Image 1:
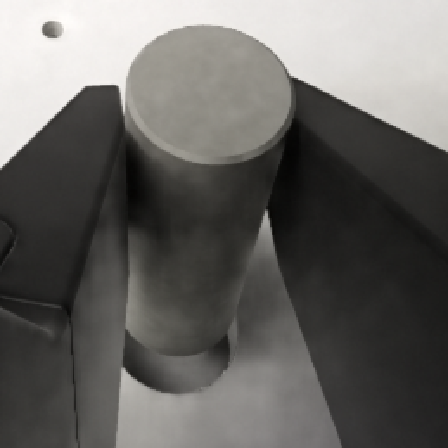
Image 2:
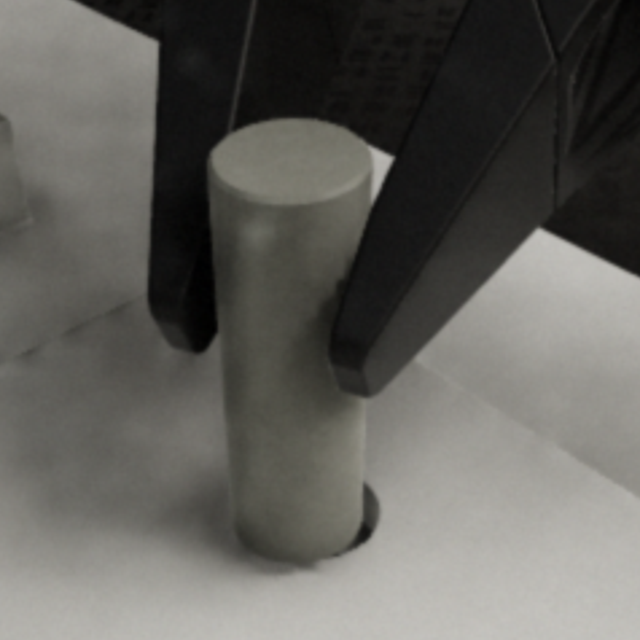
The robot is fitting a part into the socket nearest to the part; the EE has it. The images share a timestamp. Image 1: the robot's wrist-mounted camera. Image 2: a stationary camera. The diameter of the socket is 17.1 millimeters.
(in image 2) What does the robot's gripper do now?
Move the part 2 mm to the right and 3 mm further from the camera. Then slide it straight in.
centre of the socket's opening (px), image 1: (173, 326)
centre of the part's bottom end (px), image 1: (175, 298)
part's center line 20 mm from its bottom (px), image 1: (186, 230)
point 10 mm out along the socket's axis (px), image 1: (180, 297)
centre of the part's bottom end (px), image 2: (296, 518)
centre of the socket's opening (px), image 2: (310, 510)
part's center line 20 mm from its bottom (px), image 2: (294, 393)
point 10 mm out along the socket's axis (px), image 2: (307, 450)
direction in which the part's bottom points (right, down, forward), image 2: [0.05, 0.71, 0.70]
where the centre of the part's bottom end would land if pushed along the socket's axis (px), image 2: (296, 527)
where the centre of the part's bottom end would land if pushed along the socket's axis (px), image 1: (174, 302)
